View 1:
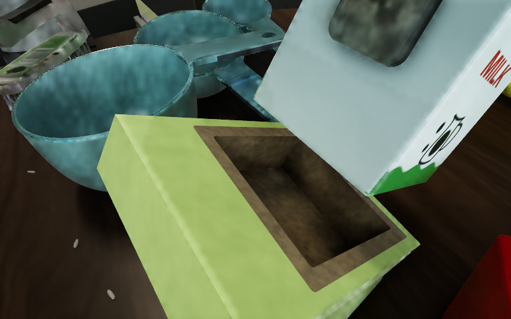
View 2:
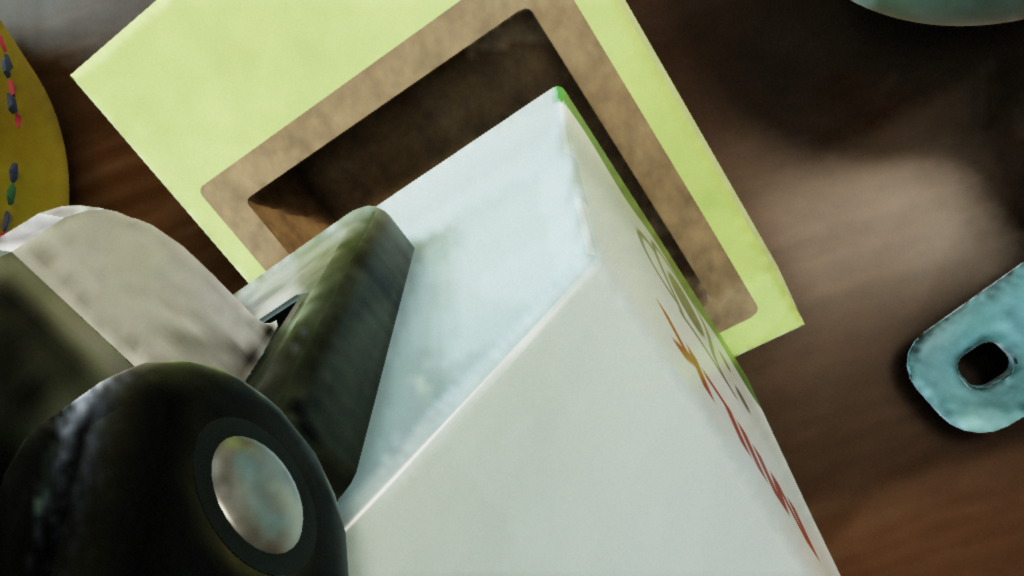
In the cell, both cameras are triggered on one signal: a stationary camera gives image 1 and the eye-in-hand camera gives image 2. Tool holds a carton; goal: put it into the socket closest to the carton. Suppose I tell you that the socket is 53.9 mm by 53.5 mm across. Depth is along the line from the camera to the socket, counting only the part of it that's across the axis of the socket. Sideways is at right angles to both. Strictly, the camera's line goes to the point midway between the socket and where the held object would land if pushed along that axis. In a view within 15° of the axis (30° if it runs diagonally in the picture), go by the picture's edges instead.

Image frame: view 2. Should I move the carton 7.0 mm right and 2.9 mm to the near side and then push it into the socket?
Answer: No. That move goes the wrong way. Tilt the carton's rear end 5° left and 3° to the far side, pivoting on its leading end. Shift the carton 7.0 mm left and 2.9 mm to the near side. Then push it straight in.
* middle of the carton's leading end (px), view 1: (341, 143)
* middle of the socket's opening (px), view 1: (306, 184)
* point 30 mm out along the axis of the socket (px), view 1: (358, 119)
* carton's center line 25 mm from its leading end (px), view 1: (384, 79)
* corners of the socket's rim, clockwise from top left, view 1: (211, 135), (303, 136), (391, 228), (312, 268)
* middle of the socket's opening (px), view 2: (478, 252)
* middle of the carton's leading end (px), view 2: (502, 336)
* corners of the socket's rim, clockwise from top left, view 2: (244, 200), (527, 2), (714, 304), (441, 439)
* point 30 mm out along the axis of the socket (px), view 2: (442, 350)
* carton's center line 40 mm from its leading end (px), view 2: (493, 543)
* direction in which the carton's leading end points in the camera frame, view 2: [0.01, -0.42, 0.91]
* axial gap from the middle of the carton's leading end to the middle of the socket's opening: 17.8 mm
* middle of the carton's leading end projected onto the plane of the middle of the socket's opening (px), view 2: (516, 280)
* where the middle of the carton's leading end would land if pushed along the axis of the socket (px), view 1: (313, 178)
